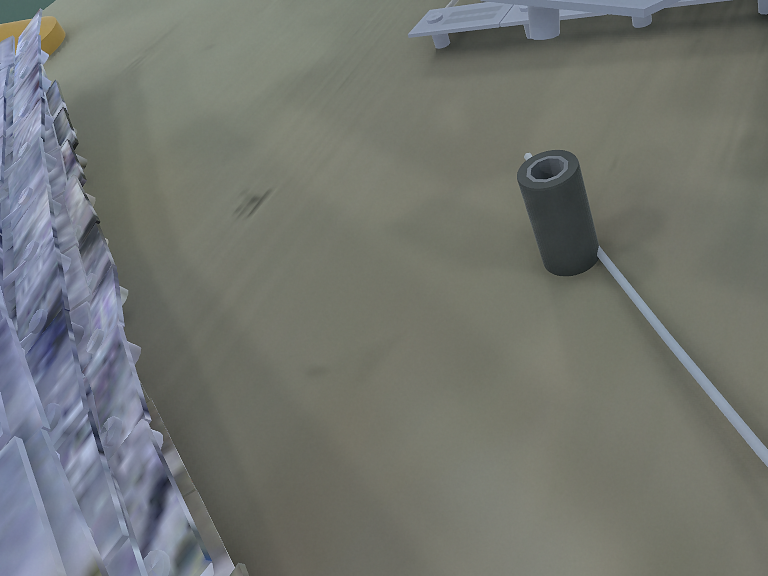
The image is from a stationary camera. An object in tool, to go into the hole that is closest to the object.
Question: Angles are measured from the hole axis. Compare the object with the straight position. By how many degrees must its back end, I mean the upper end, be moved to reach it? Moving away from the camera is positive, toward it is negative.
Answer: -10°

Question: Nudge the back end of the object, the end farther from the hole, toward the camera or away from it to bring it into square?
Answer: Toward the camera

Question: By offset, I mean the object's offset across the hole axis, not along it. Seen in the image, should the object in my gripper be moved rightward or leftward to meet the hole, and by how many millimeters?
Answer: Leftward, 7 mm

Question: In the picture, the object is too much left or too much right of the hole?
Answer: Too much right

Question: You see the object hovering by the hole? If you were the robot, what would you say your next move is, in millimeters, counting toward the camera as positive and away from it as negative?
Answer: +4 mm

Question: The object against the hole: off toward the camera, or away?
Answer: away

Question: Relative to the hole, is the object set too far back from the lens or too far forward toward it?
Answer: Too far back from the lens, 4 mm.

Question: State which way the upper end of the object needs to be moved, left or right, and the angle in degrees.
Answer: Left, 11 degrees

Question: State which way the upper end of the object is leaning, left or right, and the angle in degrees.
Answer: Right, 11 degrees

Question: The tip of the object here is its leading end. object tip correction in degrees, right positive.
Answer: 11
